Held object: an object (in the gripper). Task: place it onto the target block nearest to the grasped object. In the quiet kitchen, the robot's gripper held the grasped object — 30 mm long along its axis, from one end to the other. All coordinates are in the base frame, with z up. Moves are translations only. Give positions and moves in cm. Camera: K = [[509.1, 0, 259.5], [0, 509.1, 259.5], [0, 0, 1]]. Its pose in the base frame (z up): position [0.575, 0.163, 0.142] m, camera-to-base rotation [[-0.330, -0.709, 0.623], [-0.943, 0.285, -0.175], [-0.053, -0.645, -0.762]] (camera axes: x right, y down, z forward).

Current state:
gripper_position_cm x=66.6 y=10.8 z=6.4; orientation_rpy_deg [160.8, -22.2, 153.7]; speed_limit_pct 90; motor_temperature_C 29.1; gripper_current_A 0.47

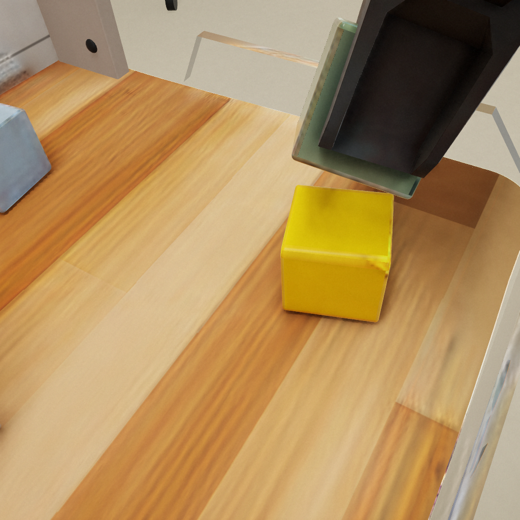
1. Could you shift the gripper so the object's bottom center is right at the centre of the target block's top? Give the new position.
x=66.6 y=10.9 z=4.4
